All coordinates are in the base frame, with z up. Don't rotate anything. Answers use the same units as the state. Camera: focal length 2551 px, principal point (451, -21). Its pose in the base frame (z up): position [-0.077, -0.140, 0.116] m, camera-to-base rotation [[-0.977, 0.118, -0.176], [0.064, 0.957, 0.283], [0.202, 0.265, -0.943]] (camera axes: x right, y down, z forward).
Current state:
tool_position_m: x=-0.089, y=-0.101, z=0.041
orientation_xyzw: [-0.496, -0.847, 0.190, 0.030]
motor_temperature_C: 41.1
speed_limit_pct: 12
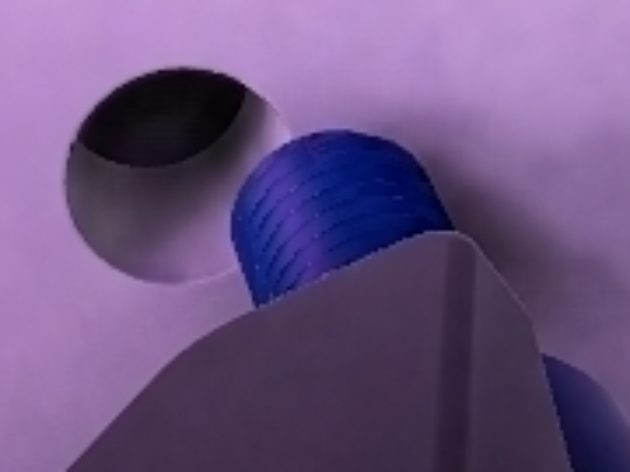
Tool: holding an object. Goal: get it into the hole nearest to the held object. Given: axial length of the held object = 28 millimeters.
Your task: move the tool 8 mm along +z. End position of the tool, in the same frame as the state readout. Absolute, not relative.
x=-0.089, y=-0.101, z=0.049

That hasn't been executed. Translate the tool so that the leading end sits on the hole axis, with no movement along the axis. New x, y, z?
x=-0.083, y=-0.103, z=0.041

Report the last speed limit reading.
12%
